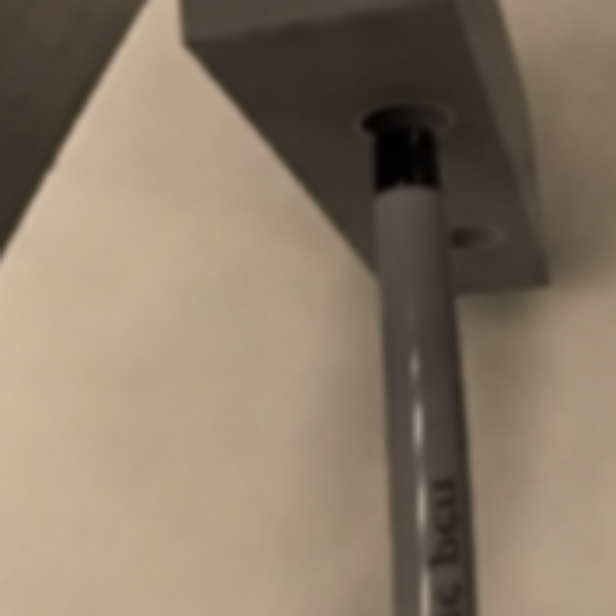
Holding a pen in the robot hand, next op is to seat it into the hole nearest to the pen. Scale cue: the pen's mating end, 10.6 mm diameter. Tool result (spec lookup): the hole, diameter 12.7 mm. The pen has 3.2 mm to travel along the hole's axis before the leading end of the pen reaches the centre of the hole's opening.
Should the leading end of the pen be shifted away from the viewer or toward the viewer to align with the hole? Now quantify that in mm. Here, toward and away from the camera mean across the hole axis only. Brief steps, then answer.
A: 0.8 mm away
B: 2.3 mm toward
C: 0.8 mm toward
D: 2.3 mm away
Leading end at (404, 136), hole at (405, 122)
Gap along the axis ≈ 3.2 mm
Pushed straight in, it lands at (402, 115)
Its miss has a component of 6.5 px toward the viewer
Scale that way ≈ 2.82 px/mm
Offset = 6.5 / 2.82 = 2.3 mm
=> D
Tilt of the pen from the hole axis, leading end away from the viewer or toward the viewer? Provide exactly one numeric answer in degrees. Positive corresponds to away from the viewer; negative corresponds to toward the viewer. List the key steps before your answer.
If it were straight, the pen would be seen about 67° from end-on
It's seen about 67° from end-on
Its back end leans 67 - 67 = 0°
=> 0
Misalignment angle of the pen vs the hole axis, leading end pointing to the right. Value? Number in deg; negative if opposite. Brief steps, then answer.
Leading end at (404, 136)
50 mm back along its center line: (429, 492)
If it were straight, that would be at (434, 492)
The difference has a component of 4.9 px to the left
At about 7.64 px/mm, that's 4.9 / 7.64 = 0.6 mm
Its back end leans asin(0.6 / 50) = 1° that way, so its leading end points to the right
=> 1
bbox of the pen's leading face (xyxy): [372, 123, 436, 148]
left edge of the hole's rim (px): (359, 125)
